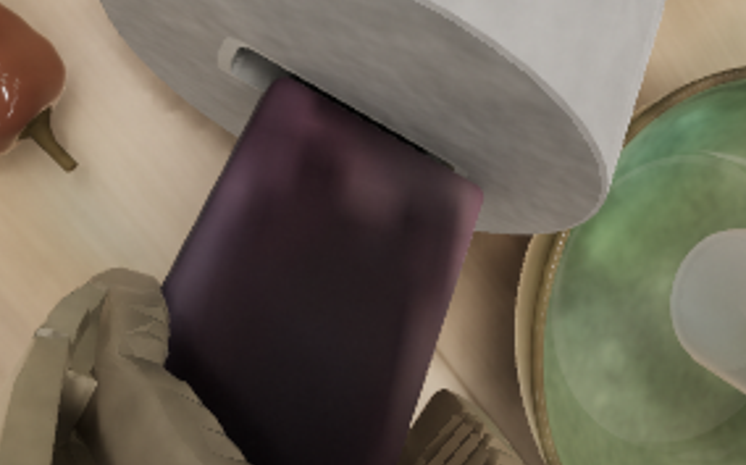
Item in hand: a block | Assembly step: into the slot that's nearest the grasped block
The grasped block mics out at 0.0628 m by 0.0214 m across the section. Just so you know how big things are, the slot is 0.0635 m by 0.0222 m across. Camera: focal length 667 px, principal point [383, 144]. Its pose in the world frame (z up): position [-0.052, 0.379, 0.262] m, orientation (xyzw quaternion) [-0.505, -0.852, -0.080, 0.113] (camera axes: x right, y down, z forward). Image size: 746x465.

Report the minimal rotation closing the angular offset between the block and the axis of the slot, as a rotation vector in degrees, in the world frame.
[0, 5, 0]

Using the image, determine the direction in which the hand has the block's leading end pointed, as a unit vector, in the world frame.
[-0.94, 0.00, -0.33]

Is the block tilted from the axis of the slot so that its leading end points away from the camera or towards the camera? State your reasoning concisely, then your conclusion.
If it were straight, the block would be seen about 70° from end-on
It's seen about 65° from end-on
Its back end leans 70 - 65 = 5° towards the camera, so its leading end points away from the camera
Answer: away

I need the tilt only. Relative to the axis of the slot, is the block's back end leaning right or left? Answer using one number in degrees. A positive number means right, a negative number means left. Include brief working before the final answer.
Leading end at [375, 141]
50 mm back along its center line: [298, 322]
If it were straight, that would be at [293, 322]
The difference has a component of 4.6 px right
At about 4.27 px/mm, that's 4.6 / 4.27 = 1.1 mm
Its back end leans asin(1.1 / 50) = 1° that way, so its leading end points left
Answer: +1

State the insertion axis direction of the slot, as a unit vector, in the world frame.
[-0.97, 0.00, -0.24]

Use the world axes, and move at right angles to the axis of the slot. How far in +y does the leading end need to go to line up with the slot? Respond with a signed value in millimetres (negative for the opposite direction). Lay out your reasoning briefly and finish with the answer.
Move right ≈ -10.5 mm, along [-0.05, 0.98, 0.22]
Move away from the camera ≈ 0.2 mm, along [0.24, 0.22, -0.95]
y: -10.5 × 0.98 + 0.2 × 0.22 = -10.2 mm
Answer: -10.2

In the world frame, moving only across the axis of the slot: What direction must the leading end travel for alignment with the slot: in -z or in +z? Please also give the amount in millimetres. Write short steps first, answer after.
Move right ≈ -10.5 mm, along [-0.05, 0.98, 0.22]
Move away from the camera ≈ 0.2 mm, along [0.24, 0.22, -0.95]
z: -10.5 × 0.22 + 0.2 × -0.95 = -2.5 mm
Answer: -z, 2.5 mm

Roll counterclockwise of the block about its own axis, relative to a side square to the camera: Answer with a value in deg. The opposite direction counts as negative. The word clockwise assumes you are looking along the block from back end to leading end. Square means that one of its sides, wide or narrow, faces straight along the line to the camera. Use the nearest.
-16

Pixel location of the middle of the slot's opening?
[341, 119]

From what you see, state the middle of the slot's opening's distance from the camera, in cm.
17.6 cm

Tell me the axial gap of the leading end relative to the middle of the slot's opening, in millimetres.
1.7 mm

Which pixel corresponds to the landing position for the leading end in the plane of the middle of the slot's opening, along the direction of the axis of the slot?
[377, 135]

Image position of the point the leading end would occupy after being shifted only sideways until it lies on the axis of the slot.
[338, 124]

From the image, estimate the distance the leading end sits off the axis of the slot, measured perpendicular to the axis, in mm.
10.5 mm
